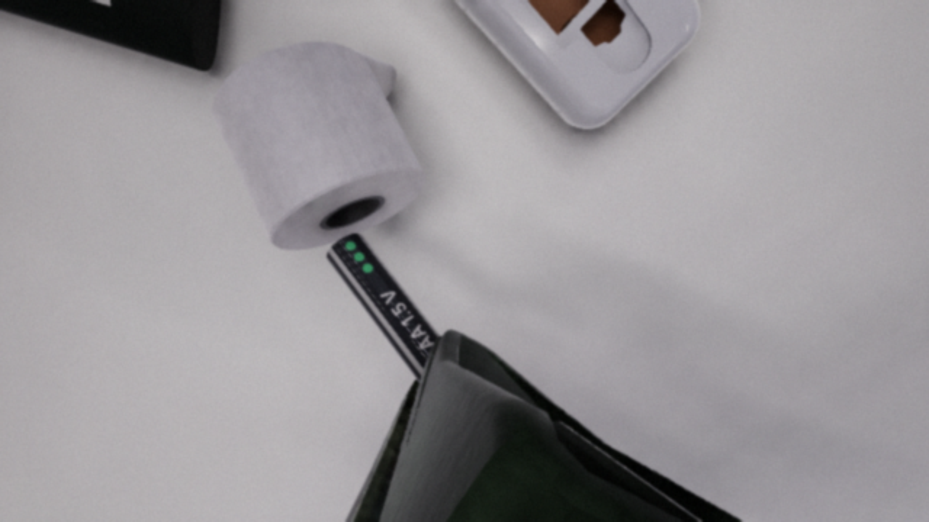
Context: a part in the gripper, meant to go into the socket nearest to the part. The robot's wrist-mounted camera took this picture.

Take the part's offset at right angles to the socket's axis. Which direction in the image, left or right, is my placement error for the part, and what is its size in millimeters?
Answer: Left, 5.6 mm
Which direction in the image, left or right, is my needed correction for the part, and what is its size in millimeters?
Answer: Right, 5.6 mm
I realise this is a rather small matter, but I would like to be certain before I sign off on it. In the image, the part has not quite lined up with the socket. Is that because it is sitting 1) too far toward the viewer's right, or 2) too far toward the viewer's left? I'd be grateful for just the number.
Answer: 2
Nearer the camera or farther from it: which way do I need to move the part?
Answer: Nearer the camera.
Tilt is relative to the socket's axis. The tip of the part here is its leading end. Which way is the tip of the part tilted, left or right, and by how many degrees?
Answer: Left, 11 degrees
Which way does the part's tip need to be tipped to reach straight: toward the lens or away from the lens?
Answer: Toward the lens, by 9°.
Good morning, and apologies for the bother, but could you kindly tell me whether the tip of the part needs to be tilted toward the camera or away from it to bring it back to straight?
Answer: Toward
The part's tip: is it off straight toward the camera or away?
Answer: Away, by 9°.
